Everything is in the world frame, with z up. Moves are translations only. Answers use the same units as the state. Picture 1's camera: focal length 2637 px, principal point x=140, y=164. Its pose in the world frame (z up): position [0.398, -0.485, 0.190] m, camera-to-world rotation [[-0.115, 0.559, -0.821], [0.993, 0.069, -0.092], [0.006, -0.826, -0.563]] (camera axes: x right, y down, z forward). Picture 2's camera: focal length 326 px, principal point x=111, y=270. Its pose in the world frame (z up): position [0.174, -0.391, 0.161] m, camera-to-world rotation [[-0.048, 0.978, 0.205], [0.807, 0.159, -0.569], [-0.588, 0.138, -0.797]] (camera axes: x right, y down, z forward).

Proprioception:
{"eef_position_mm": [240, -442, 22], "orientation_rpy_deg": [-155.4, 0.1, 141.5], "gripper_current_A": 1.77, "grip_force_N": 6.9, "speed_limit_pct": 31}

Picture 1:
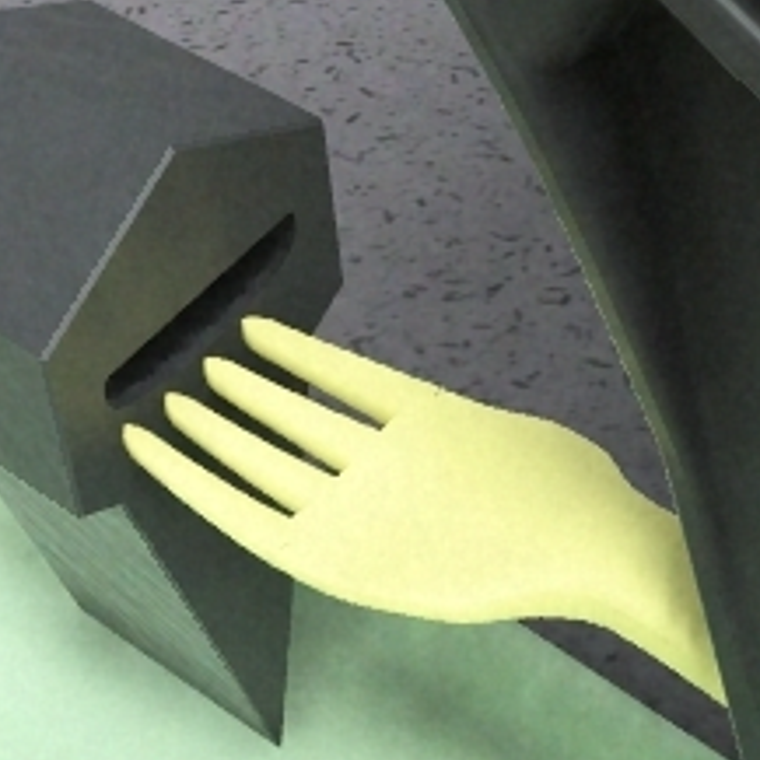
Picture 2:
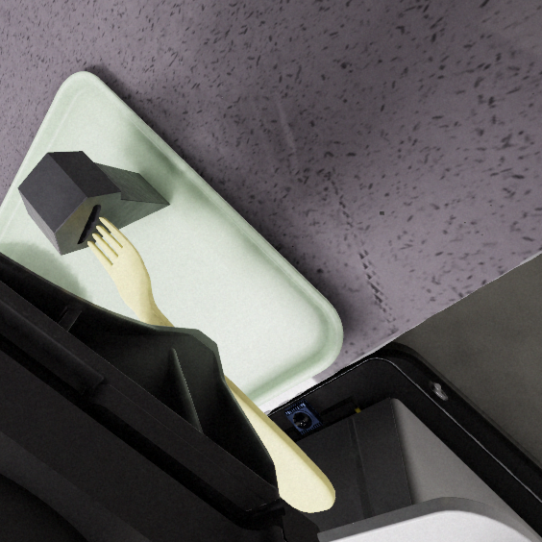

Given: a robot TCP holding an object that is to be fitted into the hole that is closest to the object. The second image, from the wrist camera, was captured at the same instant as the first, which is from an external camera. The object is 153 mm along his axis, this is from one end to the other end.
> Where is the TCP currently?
[240, -442, 22]
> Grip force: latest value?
6.9 N
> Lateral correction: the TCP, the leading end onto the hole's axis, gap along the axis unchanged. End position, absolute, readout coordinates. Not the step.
[238, -440, 28]
